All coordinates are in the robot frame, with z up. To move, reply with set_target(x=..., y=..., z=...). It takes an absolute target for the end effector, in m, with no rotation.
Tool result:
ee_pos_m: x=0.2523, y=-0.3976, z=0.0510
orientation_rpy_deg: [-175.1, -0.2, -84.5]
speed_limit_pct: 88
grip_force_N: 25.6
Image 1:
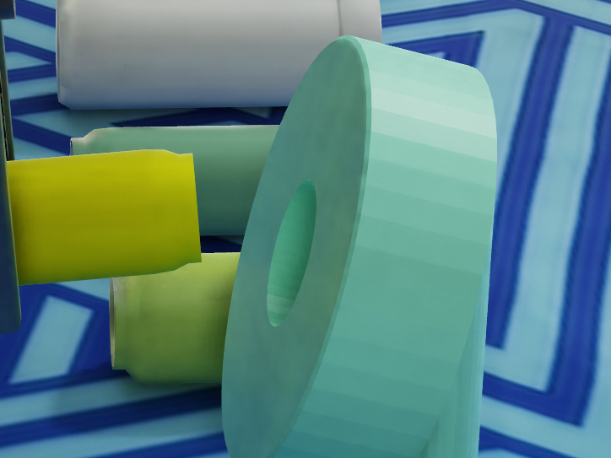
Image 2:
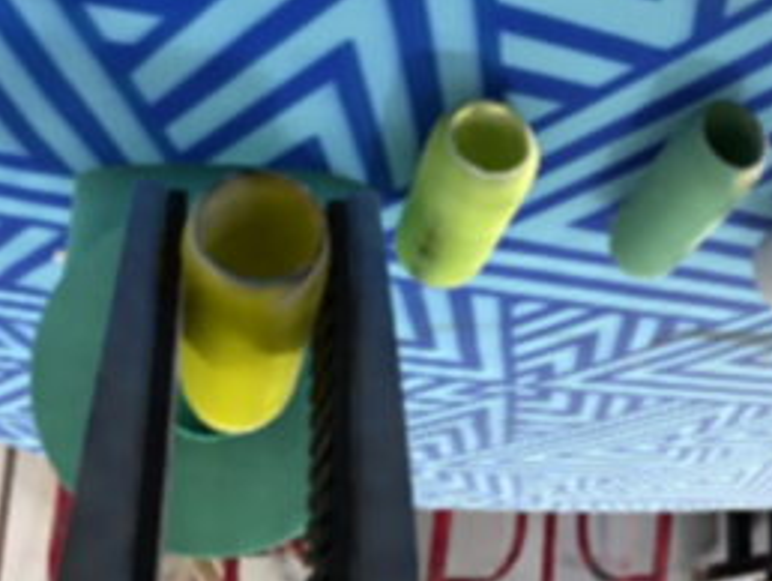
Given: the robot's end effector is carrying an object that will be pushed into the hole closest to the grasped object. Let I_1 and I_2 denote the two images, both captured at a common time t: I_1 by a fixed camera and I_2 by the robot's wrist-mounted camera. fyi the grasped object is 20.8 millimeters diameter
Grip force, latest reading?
25.6 N
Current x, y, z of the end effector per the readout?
x=0.2523, y=-0.3976, z=0.0510
